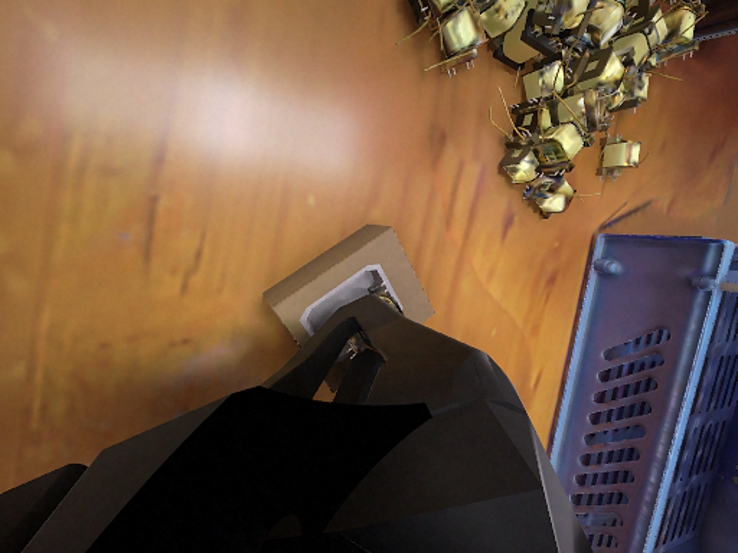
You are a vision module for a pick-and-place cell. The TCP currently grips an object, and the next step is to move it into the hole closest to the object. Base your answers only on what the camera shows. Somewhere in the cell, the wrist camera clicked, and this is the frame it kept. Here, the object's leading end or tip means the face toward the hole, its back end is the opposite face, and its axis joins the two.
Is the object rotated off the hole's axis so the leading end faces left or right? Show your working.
Leading end at (365, 318)
10 mm back along its center line: (381, 323)
If it were straight, that would be at (378, 327)
The difference has a component of 4.0 px right
At about 2.79 px/mm, that's 4.0 / 2.79 = 1.4 mm
Its back end leans asin(1.4 / 10) = 8° that way, so its leading end points left
Answer: Left
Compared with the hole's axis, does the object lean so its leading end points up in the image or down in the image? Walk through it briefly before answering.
Leading end at (365, 318)
10 mm back along its center line: (381, 323)
If it were straight, that would be at (378, 327)
The difference has a component of 2.6 px up in the image
At about 2.93 px/mm, that's 2.6 / 2.93 = 0.9 mm
Its back end leans asin(0.9 / 10) = 5° that way, so its leading end points down in the image
Answer: Down
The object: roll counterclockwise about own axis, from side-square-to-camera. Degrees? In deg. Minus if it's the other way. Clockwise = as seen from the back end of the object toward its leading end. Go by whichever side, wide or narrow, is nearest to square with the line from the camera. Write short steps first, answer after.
Across its leading end, its midline runs from (338, 342) to (390, 296)
Square to the camera, that would run from (354, 353) to (376, 284)
So it's rolled about 35° clockwise
Answer: -35
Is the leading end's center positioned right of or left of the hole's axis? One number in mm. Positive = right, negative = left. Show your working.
Leading end at (365, 318), hole at (354, 313)
Gap along the axis ≈ 4.9 mm
Pushed straight in, it lands at (360, 314)
Its miss has a component of 5.6 px right
Scale that way ≈ 2.58 px/mm
Offset = 5.6 / 2.58 = 2.2 mm
Answer: 2.2
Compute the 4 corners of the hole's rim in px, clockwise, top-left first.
(302, 315), (374, 265), (400, 312), (335, 362)
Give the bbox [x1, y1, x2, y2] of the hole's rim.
[302, 265, 400, 362]
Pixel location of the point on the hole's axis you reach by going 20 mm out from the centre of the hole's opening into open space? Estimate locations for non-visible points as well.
(378, 331)
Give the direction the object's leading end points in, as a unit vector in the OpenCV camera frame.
[-0.54, -0.07, 0.84]
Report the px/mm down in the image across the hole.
2.7
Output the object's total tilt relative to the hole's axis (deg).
10
